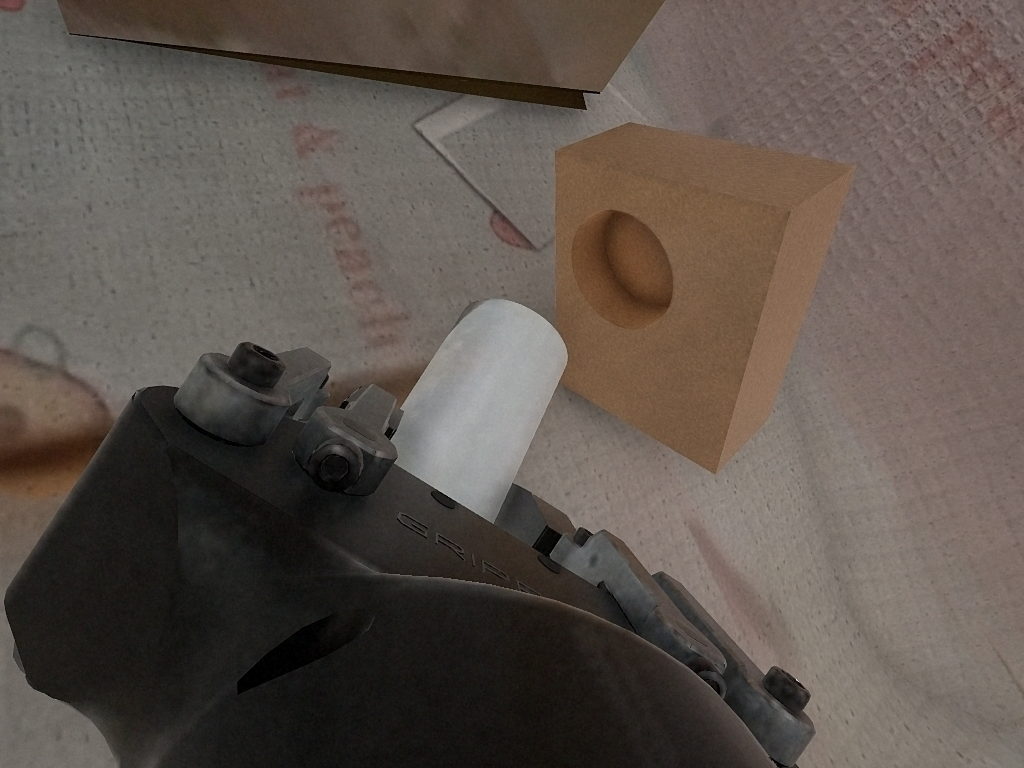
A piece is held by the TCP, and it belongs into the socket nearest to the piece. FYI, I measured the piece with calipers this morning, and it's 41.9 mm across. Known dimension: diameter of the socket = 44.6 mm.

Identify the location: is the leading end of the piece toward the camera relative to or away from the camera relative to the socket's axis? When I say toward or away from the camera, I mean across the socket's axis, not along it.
away
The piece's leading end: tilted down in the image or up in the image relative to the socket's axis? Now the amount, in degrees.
up, 24°
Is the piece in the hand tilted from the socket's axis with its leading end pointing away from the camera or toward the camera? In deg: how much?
away, 8°
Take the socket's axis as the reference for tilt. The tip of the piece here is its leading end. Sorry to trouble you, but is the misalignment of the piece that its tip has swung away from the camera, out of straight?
Yes
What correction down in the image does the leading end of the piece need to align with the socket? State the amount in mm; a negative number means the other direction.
-1.8
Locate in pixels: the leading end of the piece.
[512, 342]
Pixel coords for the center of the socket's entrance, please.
[618, 272]
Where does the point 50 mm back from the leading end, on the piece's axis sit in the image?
[450, 455]
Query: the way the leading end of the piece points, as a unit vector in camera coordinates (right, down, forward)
[0.39, -0.75, 0.53]
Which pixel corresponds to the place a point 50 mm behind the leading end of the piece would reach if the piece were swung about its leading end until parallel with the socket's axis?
[398, 411]
